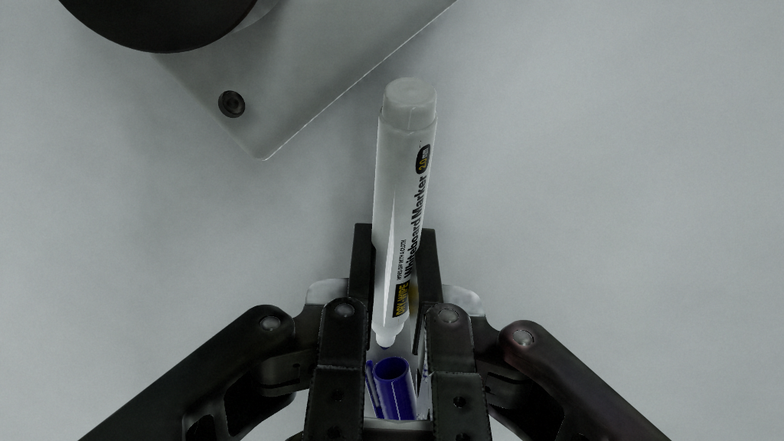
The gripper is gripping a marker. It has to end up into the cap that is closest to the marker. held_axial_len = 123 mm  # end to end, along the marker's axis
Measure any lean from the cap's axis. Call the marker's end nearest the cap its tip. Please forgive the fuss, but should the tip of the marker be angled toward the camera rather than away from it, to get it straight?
Yes
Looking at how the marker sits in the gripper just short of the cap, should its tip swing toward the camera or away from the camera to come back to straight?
Its tip should swing 24° toward the camera.
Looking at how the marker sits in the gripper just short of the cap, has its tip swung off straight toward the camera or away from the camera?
Its tip has swung 24° away from the camera.
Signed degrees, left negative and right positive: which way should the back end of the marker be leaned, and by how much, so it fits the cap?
-9°
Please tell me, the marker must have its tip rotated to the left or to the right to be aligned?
To the right.
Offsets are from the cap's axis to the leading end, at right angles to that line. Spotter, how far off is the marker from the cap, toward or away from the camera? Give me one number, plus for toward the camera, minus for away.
+2.9 mm
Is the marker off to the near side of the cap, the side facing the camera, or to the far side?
near
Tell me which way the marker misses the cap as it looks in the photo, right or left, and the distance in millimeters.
Left, 0.6 millimeters
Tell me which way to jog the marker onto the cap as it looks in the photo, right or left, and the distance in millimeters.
Right, 0.6 millimeters
